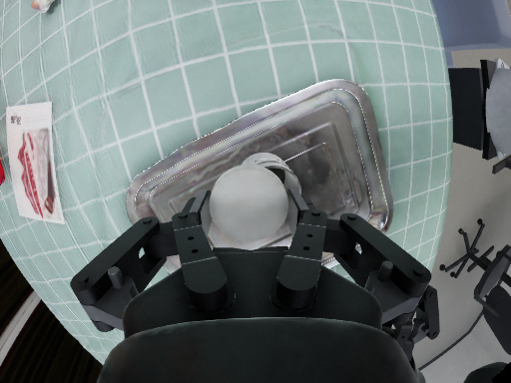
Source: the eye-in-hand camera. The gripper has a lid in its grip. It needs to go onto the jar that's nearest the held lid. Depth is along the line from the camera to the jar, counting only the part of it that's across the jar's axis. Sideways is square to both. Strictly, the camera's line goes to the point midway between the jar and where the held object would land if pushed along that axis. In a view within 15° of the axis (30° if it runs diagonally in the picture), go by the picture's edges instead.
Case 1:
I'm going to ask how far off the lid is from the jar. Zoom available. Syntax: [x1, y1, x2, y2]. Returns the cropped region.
[150, 110, 330, 290]
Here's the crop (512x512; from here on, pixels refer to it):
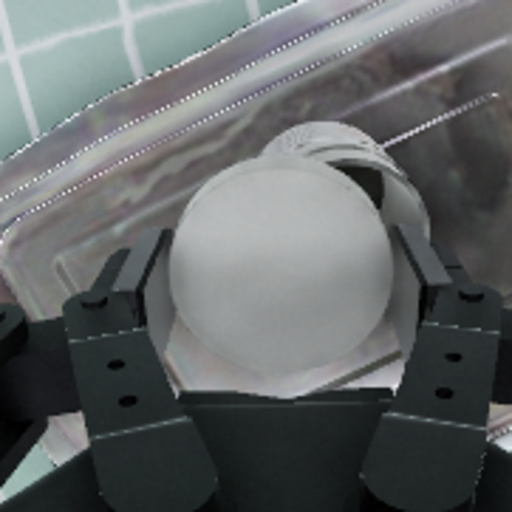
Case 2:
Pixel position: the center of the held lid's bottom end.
[280, 259]
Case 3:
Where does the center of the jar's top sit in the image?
[347, 242]
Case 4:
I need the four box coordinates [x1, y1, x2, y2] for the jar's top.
[261, 158, 429, 318]
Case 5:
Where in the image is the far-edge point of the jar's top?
[373, 313]
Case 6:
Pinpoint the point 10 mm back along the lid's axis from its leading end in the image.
[281, 276]
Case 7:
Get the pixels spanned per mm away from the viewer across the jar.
3.4
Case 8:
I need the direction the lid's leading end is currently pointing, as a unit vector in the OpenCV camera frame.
[-0.03, -0.36, 0.93]
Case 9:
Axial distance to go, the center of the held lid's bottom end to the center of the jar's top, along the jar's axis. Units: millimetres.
8.9 mm
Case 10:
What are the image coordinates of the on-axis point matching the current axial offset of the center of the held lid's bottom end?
[354, 255]
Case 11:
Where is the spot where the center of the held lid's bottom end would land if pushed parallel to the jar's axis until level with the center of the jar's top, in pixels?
[277, 245]
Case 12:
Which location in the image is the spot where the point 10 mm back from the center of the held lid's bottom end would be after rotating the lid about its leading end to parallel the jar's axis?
[285, 276]
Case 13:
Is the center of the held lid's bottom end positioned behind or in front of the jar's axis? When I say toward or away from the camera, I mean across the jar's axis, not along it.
in front
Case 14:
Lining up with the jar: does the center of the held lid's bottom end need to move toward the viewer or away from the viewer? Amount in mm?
away, 6.5 mm
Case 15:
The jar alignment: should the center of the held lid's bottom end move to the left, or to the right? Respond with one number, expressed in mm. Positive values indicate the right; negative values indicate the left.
17.4
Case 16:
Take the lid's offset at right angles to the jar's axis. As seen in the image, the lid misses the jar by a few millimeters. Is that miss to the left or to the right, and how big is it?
To the left, 17.4 mm
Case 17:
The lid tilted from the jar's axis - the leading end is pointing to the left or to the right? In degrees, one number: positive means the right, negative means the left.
5
